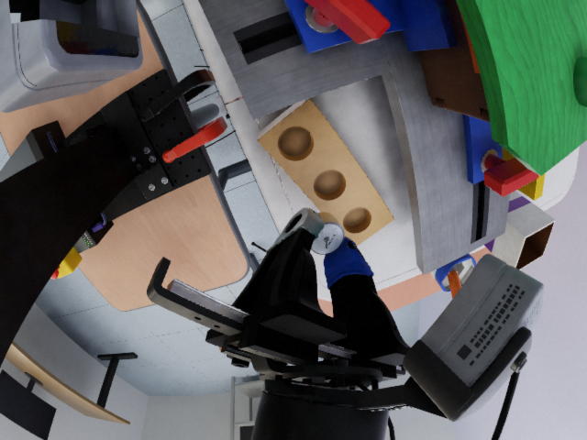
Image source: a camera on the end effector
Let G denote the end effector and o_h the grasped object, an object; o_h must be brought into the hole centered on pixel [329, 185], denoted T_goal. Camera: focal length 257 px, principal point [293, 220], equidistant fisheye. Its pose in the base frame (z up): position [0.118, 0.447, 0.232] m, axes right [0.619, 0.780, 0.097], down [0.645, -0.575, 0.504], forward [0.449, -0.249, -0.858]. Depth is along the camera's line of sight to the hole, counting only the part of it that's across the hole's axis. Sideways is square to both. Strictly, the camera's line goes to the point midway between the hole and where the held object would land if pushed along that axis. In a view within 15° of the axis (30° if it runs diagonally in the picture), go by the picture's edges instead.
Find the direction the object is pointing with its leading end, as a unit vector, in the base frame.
[-0.03, -0.10, -1.00]
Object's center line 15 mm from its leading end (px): [326, 239]
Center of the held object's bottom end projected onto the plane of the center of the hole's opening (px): [312, 205]
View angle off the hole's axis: 26°

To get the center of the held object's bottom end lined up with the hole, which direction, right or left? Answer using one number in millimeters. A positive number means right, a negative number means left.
+18.9

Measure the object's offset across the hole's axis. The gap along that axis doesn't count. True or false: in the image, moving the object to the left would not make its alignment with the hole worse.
False

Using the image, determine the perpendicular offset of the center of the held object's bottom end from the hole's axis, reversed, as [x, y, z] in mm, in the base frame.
[-5.1, 20.7, 0.0]
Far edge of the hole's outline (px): [335, 198]
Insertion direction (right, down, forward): [-0.10, -0.50, 0.86]
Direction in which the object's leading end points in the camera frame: [-0.19, -0.46, 0.87]
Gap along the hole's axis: 33.1 mm
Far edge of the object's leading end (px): [326, 240]

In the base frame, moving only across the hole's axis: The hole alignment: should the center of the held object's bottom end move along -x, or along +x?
-x
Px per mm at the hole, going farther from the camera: 1.2
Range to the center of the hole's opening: 19.8 cm
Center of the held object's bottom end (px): [320, 227]

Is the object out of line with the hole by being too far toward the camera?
No

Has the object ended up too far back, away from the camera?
Yes
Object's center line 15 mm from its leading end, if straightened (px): [324, 240]

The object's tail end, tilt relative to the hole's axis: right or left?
Right
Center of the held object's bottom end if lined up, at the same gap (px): [341, 204]
